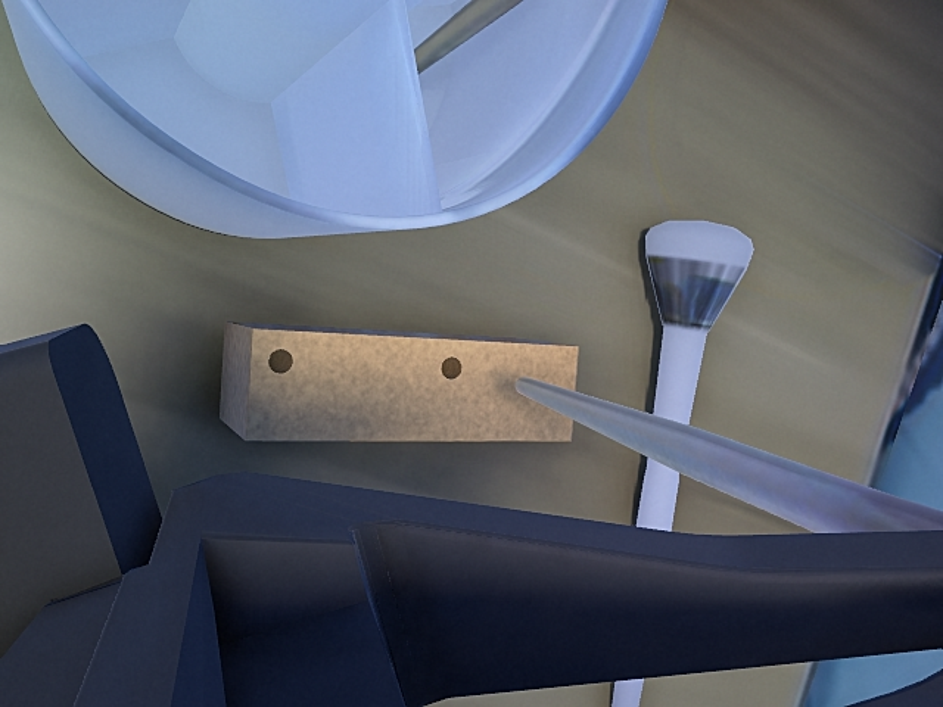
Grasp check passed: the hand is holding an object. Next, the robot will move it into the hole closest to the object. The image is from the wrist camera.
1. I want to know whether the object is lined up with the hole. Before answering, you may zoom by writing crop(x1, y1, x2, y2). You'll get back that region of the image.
crop(400, 310, 590, 500)
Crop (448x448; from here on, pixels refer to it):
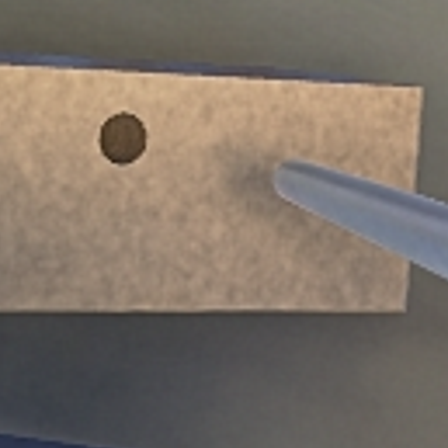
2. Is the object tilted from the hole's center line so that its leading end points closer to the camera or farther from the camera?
farther
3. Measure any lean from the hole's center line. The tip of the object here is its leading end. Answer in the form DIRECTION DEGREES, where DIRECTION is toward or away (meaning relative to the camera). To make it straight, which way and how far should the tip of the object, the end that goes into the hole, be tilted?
toward 6
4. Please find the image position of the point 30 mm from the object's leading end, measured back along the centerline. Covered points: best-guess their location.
[415, 228]
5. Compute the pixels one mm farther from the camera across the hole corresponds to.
8.3
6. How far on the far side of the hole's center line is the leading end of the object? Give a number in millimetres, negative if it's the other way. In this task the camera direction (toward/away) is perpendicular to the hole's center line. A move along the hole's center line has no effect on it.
3.1
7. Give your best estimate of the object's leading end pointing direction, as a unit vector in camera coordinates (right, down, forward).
[-0.30, -0.11, 0.95]
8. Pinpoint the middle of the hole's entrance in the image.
[123, 138]
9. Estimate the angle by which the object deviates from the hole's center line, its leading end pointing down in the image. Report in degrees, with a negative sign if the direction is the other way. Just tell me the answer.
-3
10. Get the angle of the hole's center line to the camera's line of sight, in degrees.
24°
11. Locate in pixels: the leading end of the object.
[286, 177]
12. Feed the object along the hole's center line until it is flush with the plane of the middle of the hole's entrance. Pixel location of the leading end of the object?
[147, 145]
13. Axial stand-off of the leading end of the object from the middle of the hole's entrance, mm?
33.0 mm
